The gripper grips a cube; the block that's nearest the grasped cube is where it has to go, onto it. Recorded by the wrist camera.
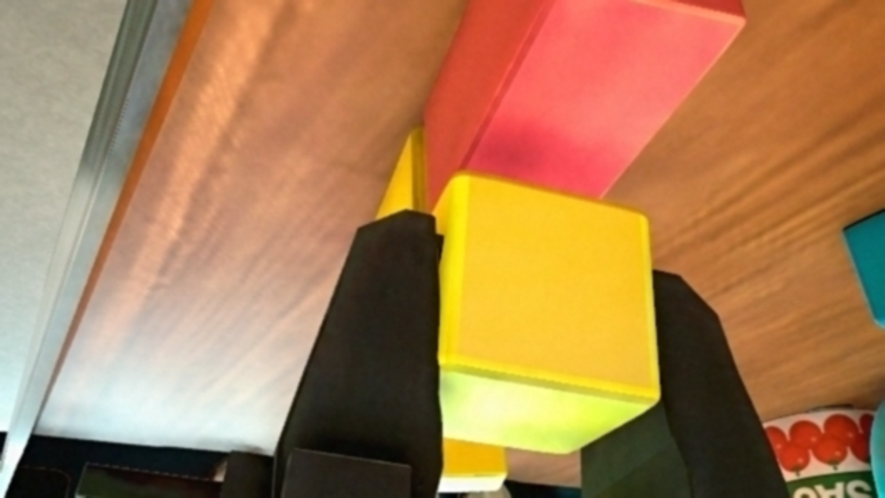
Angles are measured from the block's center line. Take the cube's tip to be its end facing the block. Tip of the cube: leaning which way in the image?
Right

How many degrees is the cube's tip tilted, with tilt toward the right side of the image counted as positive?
7°

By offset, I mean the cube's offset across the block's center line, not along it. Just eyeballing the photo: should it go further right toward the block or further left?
It should go further right.

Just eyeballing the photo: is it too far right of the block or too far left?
It's too far left.

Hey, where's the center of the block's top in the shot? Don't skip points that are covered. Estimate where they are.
x=562, y=143

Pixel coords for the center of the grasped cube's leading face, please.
x=519, y=235

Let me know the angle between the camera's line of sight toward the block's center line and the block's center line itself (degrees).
53°

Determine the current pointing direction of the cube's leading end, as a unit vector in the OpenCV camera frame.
[0.07, -0.86, 0.50]

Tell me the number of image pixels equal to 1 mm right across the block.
6.2

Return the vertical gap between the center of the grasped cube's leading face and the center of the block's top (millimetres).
16 mm

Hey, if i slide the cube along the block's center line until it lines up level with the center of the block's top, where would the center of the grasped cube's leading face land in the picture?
x=510, y=155
